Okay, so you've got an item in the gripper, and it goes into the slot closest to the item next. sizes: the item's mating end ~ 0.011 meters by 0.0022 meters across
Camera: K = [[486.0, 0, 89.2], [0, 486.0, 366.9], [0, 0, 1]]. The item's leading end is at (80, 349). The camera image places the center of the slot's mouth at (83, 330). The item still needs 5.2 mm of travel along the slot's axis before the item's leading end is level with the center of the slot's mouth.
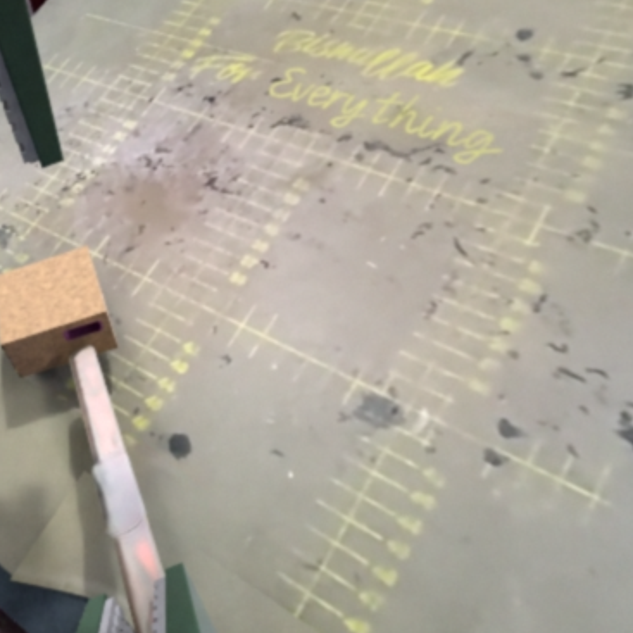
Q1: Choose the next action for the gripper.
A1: Swing the item's rear end 6° to the far side, pivoting on its leading end. Roll it 14° clockwise, as seen from its rear end. Move the item 2.8 mm right and 4.8 mm to the near side. Then guide it straight in.

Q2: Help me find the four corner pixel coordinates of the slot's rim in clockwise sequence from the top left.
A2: (64, 331), (98, 320), (101, 329), (68, 340)

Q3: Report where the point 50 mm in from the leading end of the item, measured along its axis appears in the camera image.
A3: (108, 449)

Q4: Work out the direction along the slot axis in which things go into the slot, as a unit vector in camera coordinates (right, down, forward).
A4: [-0.18, -0.75, 0.64]

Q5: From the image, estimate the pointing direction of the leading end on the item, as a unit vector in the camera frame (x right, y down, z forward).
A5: [-0.19, -0.67, 0.72]

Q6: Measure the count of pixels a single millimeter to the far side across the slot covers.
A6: 1.8

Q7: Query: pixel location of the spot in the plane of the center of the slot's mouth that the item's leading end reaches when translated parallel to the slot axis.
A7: (78, 340)
